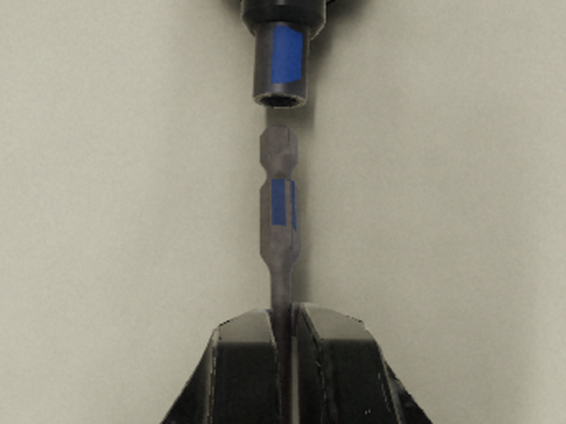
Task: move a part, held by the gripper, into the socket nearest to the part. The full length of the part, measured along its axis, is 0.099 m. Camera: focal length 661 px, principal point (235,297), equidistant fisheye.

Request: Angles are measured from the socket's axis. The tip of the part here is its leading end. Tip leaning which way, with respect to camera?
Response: Away from the camera.
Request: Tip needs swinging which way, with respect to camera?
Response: Toward the camera.
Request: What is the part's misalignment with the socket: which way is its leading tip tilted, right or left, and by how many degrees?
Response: Left, 3 degrees
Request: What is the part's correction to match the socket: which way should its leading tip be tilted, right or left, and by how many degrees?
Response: Right, 3 degrees
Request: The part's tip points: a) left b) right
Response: a
